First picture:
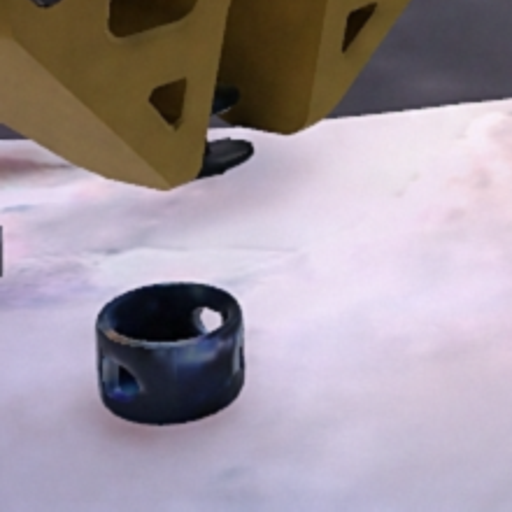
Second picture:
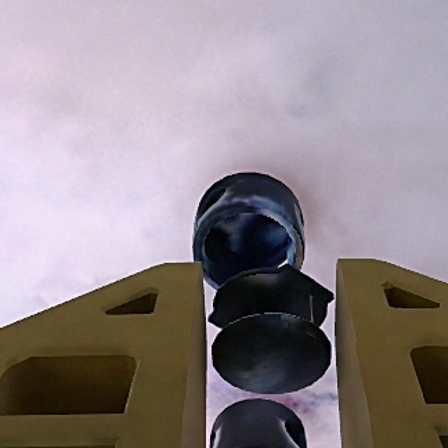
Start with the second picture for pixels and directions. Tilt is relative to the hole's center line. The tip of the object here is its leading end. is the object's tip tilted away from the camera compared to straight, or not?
no

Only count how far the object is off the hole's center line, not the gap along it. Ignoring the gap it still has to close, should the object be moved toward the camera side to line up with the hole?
No

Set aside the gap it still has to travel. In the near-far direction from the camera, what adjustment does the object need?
Move it farther from the camera.

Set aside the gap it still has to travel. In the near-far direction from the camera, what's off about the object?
It's too near the camera.

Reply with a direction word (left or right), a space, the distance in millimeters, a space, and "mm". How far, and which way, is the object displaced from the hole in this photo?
right 2.8 mm

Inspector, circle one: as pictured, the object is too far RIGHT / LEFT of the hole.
Right

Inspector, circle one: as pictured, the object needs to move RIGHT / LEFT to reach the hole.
Left
